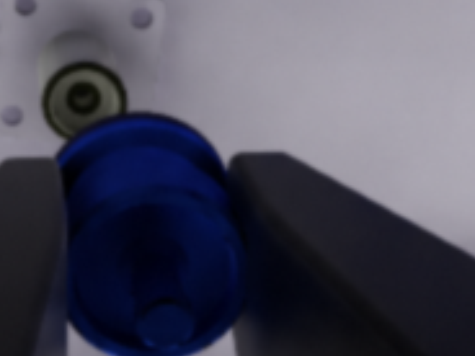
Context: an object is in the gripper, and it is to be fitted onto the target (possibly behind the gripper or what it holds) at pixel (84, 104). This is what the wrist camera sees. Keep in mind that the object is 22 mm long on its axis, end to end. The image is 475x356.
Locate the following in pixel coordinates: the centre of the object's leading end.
(134, 195)

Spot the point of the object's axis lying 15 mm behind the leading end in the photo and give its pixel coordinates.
(154, 277)

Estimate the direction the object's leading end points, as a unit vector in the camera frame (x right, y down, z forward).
[0.01, -0.33, 0.94]

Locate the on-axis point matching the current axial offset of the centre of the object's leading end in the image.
(107, 208)

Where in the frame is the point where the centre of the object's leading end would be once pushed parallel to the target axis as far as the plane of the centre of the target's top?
(106, 94)

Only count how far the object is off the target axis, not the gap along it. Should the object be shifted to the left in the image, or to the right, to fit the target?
It should be shifted to the left.

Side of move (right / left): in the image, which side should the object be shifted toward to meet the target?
Left

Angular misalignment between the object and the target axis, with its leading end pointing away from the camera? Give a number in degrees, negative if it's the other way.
-3

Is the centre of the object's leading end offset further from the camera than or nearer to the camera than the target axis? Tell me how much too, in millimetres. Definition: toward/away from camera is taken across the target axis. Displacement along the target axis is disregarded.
0 mm
